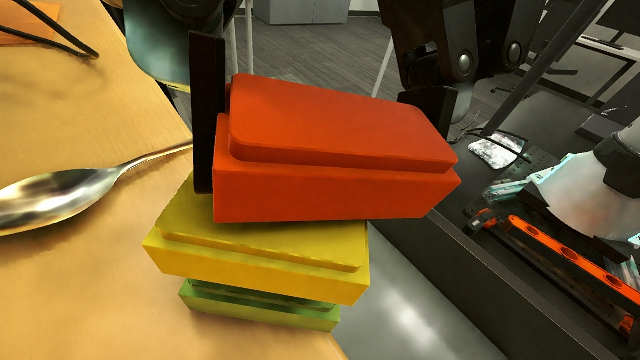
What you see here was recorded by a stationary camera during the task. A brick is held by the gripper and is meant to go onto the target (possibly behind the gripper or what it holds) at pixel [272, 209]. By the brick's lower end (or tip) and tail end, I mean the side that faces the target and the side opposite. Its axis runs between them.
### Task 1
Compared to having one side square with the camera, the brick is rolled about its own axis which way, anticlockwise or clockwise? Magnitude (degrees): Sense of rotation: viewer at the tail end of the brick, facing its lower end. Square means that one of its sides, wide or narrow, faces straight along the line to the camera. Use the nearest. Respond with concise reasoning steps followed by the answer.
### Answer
Across its lower end, its midline runs from [217, 174] to [402, 181]
Square to the camera, that would run from [235, 136] to [412, 220]
So it's rolled about 32° anticlockwise
=> anticlockwise, 32 degrees
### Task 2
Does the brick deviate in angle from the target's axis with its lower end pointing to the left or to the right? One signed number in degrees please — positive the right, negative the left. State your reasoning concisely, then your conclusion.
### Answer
Lower end at [323, 178]
20 mm back along its center line: [346, 130]
If it were straight, that would be at [336, 126]
The difference has a component of 10.4 px to the right
At about 3.71 px/mm, that's 10.4 / 3.71 = 2.8 mm
Its tail end leans asin(2.8 / 20) = 8° that way, so its lower end points to the left
=> -8
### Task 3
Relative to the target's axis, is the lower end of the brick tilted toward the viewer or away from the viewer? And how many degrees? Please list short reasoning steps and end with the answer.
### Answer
Lower end at [323, 178]
20 mm back along its center line: [346, 130]
If it were straight, that would be at [336, 126]
The difference has a component of 1.0 px toward the viewer
At about 2.08 px/mm, that's 1.0 / 2.08 = 0.5 mm
Its tail end leans asin(0.5 / 20) = 1° that way, so its lower end points away from the viewer
=> away, 1 degree
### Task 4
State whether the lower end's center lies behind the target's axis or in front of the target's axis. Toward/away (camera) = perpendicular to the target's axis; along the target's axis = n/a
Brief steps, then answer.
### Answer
Lower end at [323, 178], target at [272, 209]
Gap along the axis ≈ 5.7 mm
Pushed straight on, it lands at [320, 189]
Its miss has a component of 26.3 px away from the viewer
Scale that way ≈ 2.39 px/mm
Offset = 26.3 / 2.39 = 11.0 mm
=> behind
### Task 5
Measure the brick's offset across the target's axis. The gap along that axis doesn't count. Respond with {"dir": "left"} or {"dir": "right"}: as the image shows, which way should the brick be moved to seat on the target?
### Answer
{"dir": "left"}
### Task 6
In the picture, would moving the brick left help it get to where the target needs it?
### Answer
Yes
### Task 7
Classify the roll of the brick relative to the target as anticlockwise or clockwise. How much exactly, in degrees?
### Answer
anticlockwise, 19 degrees
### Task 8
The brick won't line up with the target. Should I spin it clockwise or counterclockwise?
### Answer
Spin it 19° clockwise.
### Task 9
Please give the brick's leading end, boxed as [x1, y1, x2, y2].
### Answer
[213, 136, 422, 224]
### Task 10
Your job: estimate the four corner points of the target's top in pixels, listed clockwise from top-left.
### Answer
[196, 162], [364, 195], [367, 268], [147, 228]
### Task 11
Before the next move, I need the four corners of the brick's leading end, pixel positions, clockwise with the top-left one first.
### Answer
[220, 136], [386, 152], [422, 218], [213, 224]
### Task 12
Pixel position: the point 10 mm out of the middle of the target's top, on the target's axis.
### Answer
[272, 187]
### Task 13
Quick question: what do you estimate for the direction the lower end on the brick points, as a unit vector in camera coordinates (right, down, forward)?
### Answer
[-0.30, 0.64, 0.71]
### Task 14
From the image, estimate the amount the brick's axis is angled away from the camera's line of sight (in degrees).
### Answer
46 degrees
